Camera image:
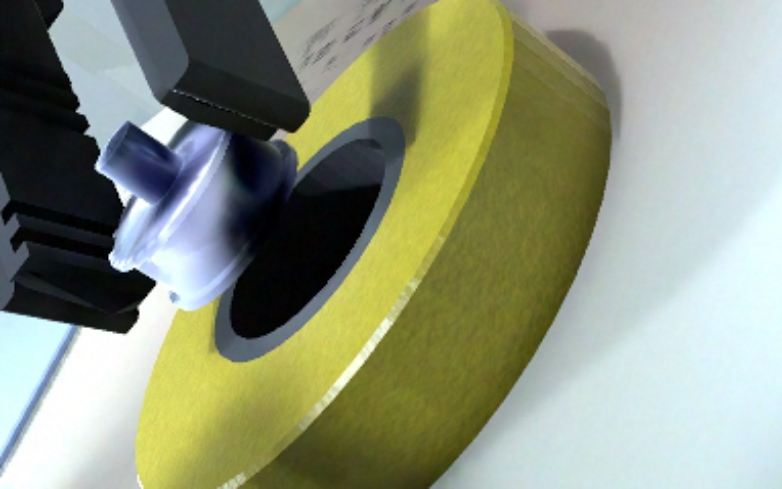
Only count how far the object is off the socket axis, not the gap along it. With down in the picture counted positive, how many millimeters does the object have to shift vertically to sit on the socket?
-3 mm

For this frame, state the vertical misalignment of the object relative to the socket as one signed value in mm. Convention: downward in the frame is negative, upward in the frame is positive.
-3 mm

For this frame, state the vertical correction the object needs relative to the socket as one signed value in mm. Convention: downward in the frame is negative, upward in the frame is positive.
+3 mm
